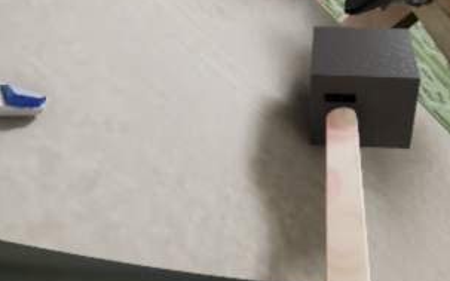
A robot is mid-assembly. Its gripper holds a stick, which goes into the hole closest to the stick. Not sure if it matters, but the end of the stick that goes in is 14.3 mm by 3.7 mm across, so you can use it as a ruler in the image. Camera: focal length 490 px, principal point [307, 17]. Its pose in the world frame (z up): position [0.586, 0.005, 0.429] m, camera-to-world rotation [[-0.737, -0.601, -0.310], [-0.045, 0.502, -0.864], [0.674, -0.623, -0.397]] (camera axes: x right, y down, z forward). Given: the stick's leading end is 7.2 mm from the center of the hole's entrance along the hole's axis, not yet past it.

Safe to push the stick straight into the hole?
No. Swing the stick's back end 2.2° away from the camera, pivoting on its leading end. Turn it 11.5° clockwise, as seen from its back end. Shift the stick 0.0017 m toward the camera. Then slide it straight in.
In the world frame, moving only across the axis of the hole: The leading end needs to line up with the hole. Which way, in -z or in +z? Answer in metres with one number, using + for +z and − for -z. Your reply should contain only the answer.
0.0008
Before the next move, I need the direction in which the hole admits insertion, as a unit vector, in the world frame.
[0.00, -1.00, 0.00]
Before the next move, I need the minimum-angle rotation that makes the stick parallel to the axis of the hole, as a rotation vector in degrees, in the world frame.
[-2, 0, 1]
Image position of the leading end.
[341, 110]
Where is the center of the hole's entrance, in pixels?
[340, 98]
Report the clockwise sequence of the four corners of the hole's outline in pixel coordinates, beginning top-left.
[324, 93], [356, 94], [355, 102], [323, 101]
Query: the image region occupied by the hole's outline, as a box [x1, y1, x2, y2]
[323, 93, 356, 102]
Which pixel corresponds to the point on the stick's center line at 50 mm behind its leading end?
[344, 191]
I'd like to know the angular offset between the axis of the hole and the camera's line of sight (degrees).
39.4°
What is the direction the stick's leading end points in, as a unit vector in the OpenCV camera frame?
[0.04, -0.47, 0.88]
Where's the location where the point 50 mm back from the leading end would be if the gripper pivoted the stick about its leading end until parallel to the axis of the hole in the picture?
[343, 194]
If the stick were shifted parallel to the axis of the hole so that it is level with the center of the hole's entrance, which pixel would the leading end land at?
[341, 100]
